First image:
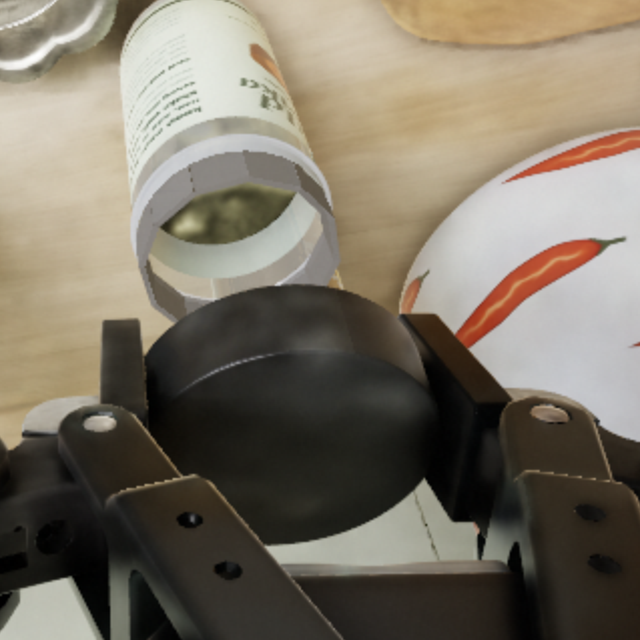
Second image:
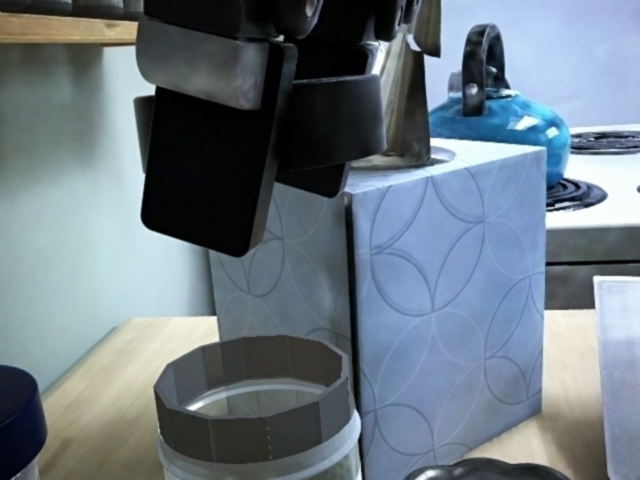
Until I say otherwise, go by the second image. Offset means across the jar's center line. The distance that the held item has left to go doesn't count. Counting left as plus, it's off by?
-7.4 mm
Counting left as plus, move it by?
7.4 mm
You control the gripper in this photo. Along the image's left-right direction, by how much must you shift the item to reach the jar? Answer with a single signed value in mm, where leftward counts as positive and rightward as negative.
+7.4 mm
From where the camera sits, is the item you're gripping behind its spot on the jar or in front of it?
In front
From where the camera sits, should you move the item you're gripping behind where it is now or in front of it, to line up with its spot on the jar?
Behind
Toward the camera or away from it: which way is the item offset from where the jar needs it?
Toward
